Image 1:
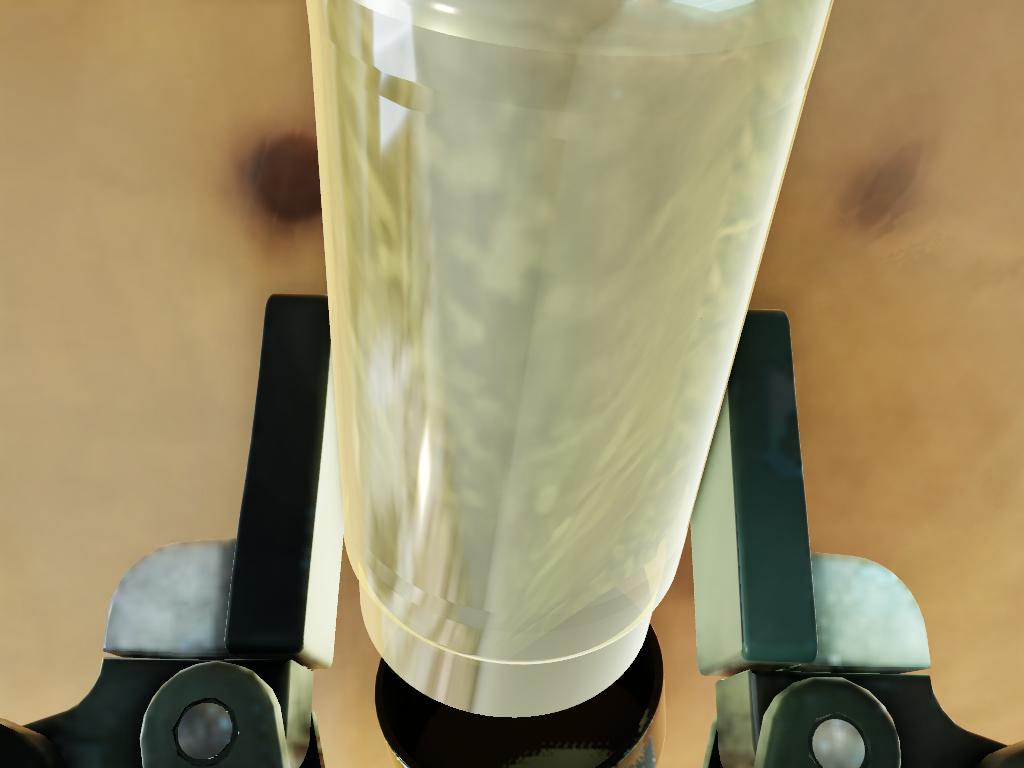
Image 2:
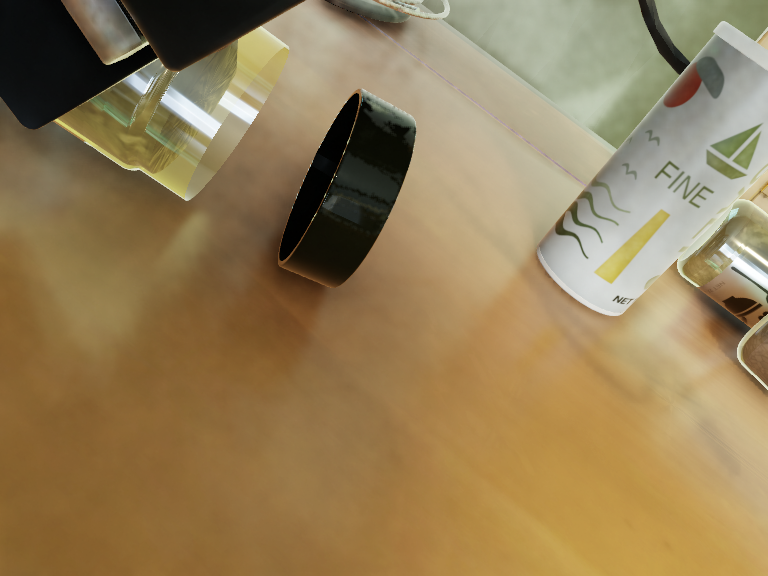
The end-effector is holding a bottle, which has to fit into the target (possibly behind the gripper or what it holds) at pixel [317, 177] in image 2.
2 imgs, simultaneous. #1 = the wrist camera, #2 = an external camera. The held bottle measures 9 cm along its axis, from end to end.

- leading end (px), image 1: [506, 585]
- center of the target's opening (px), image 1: [517, 667]
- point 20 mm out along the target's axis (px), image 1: [499, 574]
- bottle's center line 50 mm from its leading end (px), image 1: [536, 283]
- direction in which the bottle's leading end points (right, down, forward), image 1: [-0.07, 0.76, 0.64]
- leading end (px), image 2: [237, 125]
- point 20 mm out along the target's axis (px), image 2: [234, 137]
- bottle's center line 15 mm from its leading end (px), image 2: [178, 83]
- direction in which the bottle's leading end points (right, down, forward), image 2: [0.81, 0.55, 0.18]
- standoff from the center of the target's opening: 20.4 mm
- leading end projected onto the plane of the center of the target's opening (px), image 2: [322, 166]
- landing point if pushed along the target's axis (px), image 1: [524, 680]
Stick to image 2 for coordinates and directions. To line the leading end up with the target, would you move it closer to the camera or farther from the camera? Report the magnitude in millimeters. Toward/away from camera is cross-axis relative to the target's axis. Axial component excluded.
farther, 0.3 mm
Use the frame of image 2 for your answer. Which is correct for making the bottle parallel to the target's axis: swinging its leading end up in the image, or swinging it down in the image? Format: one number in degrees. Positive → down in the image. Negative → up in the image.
-10
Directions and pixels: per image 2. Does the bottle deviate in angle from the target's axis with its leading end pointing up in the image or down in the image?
down
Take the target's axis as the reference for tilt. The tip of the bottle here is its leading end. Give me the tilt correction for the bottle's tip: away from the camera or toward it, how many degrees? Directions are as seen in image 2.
Away from the camera, 7°
